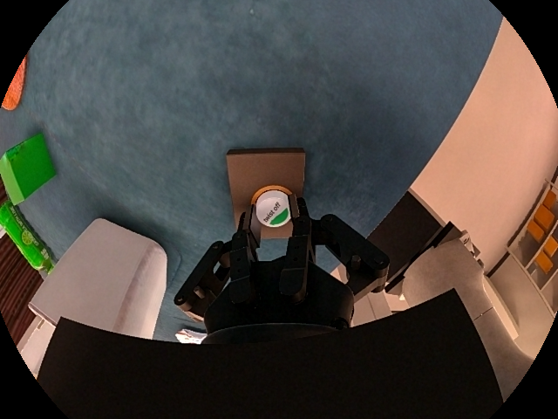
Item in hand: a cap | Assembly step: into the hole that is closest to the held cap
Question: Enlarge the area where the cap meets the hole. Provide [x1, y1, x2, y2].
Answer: [220, 150, 320, 250]
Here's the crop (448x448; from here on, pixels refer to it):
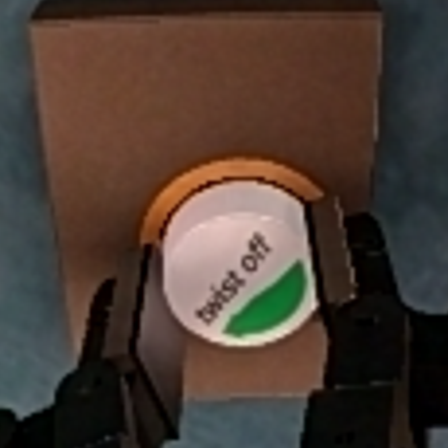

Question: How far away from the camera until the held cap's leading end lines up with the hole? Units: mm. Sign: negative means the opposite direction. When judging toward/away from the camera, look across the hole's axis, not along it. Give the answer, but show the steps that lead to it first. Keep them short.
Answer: Leading end at [242, 250], hole at [241, 250]
Gap along the axis ≈ 3.2 mm
Pushed straight in, it lands at [241, 242]
Its miss has a component of 8.2 px toward the camera
Scale that way ≈ 3.99 px/mm
Offset = 8.2 / 3.99 = 2.1 mm
So: +2.1

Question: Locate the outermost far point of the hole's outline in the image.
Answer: [244, 317]

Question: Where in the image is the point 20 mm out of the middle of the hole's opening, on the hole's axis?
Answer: [243, 306]

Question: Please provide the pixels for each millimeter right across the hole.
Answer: 4.7

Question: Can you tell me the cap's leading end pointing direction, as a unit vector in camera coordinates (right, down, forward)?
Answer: [-0.03, -0.56, 0.83]

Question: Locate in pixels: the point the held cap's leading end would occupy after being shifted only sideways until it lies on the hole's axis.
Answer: [241, 258]

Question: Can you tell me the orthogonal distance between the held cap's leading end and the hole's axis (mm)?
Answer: 2.1 mm
